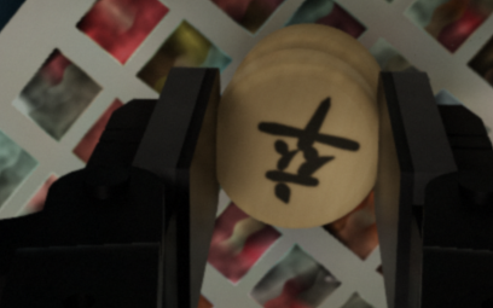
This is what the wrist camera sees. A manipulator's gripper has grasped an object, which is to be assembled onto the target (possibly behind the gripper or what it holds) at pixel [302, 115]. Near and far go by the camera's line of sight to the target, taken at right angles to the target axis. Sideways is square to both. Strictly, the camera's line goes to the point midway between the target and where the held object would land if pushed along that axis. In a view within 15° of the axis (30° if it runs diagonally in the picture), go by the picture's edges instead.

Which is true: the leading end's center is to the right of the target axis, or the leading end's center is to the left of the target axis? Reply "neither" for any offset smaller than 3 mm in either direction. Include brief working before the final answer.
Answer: Leading end at (298, 127), target at (302, 115)
Gap along the axis ≈ 5.9 mm
Pushed straight on, it lands at (305, 113)
Its miss has a component of 1.6 px right
Scale that way ≈ 6.35 px/mm
Offset = 1.6 / 6.35 = 0.3 mm
=> neither

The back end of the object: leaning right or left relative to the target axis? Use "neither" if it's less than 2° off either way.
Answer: Right

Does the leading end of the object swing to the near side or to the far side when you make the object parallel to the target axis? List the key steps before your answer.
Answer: Leading end at (298, 127)
10 mm back along its center line: (297, 149)
If it were straight, that would be at (285, 152)
The difference has a component of 7.4 px to the near side
At about 6.42 px/mm, that's 7.4 / 6.42 = 1.2 mm
Its back end leans asin(1.2 / 10) = 7° that way, so its leading end points to the far side
=> Near side

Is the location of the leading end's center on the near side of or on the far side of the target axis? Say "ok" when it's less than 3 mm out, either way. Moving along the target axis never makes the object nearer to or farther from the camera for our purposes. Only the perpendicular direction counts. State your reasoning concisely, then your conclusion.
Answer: Leading end at (298, 127), target at (302, 115)
Gap along the axis ≈ 5.9 mm
Pushed straight on, it lands at (305, 113)
Its miss has a component of 2.4 px to the near side
Scale that way ≈ 5.9 px/mm
Offset = 2.4 / 5.9 = 0.4 mm
=> ok

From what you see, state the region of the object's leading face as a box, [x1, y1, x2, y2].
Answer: [215, 46, 380, 205]

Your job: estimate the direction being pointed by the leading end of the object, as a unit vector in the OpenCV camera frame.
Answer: [-0.03, -0.18, 0.98]

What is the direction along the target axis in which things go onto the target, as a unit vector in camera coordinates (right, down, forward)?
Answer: [0.14, -0.22, 0.97]

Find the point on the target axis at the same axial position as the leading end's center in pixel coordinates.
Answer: (295, 128)

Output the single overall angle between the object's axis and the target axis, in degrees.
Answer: 10
